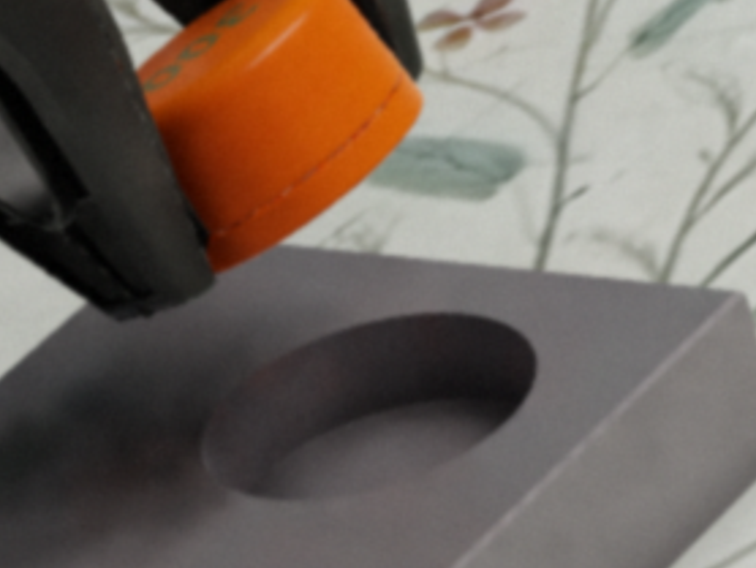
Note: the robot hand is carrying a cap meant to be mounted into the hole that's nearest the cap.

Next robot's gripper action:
Tilt the cap's back end 18.8° right and 11.7° closer to the camera, pivoting on its leading end. Then push it straight in.
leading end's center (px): [304, 184]
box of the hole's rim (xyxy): [201, 312, 535, 500]
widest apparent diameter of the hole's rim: 349 px
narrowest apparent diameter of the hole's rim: 162 px
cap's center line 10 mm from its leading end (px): [246, 107]
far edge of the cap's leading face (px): [301, 145]
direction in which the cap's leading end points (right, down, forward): [0.59, 0.77, 0.24]
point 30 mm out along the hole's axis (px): [288, 156]
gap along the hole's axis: 27.4 mm
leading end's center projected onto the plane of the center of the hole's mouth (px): [376, 411]
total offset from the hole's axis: 2.2 mm
